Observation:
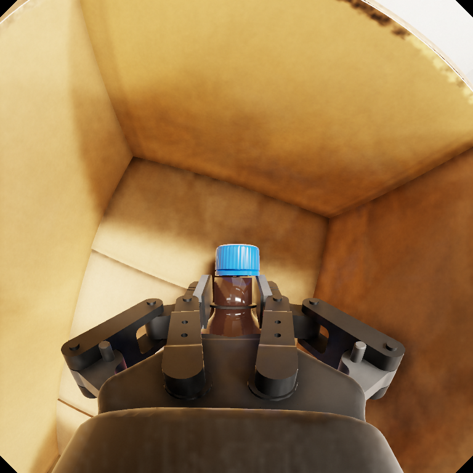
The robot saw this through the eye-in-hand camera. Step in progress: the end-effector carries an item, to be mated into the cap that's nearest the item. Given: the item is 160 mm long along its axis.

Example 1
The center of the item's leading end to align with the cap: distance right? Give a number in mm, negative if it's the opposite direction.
3

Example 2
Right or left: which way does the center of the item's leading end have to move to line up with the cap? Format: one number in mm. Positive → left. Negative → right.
-3

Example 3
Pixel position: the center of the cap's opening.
(237, 275)

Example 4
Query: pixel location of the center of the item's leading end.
(233, 277)

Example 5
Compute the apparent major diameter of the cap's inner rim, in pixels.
38 px

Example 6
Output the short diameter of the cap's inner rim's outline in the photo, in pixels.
1 px

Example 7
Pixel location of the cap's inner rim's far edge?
(237, 276)

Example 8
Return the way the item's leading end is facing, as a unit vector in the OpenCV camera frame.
[0.00, -0.98, 0.20]

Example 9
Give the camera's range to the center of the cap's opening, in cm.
15.1 cm

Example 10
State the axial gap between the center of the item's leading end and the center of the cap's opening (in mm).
1 mm

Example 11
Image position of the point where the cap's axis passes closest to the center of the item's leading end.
(237, 277)

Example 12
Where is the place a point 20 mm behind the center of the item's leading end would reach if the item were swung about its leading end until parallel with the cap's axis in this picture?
(232, 307)

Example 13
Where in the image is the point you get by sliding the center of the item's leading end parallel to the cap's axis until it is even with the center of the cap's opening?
(233, 275)
